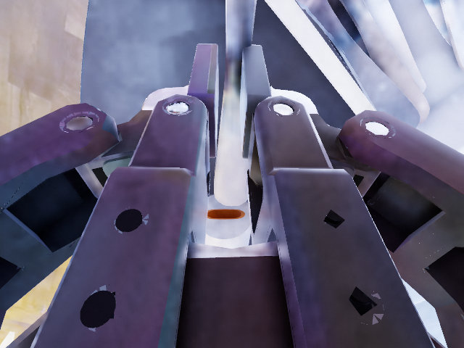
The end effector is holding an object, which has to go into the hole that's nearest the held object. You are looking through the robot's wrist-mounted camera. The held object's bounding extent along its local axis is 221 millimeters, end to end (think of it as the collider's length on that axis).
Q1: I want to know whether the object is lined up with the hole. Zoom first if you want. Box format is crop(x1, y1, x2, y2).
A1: crop(160, 120, 300, 260)
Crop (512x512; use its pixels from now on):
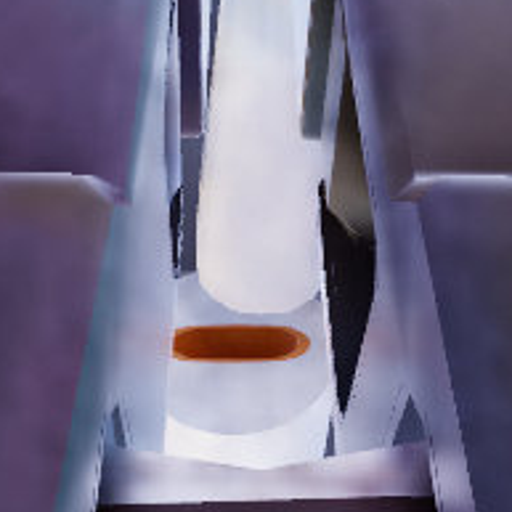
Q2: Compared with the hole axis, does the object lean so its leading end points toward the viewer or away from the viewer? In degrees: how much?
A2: 0 degrees
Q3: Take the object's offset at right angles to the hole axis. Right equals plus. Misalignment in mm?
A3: 4.5 mm
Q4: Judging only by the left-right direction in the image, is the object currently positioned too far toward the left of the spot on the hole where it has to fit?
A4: No
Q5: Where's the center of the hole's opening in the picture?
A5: (234, 343)
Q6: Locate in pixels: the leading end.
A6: (261, 309)
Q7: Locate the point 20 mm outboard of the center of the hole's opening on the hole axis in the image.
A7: (235, 270)
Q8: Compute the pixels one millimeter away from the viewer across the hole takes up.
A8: 4.7
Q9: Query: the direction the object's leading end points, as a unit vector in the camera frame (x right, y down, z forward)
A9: [-0.03, 0.70, 0.71]
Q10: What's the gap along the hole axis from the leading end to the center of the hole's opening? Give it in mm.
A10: 11.6 mm
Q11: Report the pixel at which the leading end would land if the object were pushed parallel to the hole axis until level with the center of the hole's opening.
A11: (260, 349)
